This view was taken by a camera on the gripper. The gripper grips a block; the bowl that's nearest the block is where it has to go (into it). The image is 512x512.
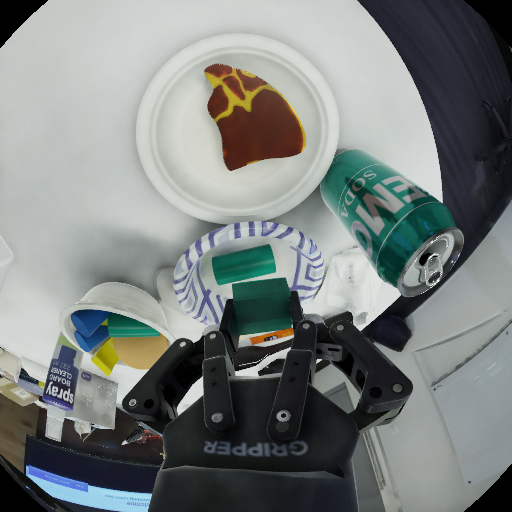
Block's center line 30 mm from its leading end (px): (263, 316)
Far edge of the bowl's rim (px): (259, 323)

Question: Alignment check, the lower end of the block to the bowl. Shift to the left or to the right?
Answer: Left

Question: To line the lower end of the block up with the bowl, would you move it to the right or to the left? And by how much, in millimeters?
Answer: Left, 5.4 mm
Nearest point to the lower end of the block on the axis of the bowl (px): (255, 307)
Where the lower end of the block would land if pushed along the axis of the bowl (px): (253, 268)

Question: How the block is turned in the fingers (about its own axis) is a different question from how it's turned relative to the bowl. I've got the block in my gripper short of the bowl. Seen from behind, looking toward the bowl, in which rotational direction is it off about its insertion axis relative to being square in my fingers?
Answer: Clockwise
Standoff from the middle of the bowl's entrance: 22.3 mm
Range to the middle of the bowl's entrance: 22.3 cm

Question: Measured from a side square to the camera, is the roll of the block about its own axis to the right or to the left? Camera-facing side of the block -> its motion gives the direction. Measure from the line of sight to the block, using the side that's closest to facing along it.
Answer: Right
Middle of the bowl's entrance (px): (252, 289)
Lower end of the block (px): (257, 286)

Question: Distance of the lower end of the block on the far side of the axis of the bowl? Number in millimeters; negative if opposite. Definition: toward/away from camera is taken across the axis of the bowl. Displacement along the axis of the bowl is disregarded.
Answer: -28.5

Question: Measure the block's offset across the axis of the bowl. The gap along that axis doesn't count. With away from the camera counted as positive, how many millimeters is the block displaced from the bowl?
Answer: -28.5 mm
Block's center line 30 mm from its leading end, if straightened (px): (264, 316)

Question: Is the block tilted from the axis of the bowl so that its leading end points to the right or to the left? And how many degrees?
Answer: Right, 1.0°

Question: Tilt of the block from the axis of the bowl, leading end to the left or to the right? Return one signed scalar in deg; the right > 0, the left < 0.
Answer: +1.0
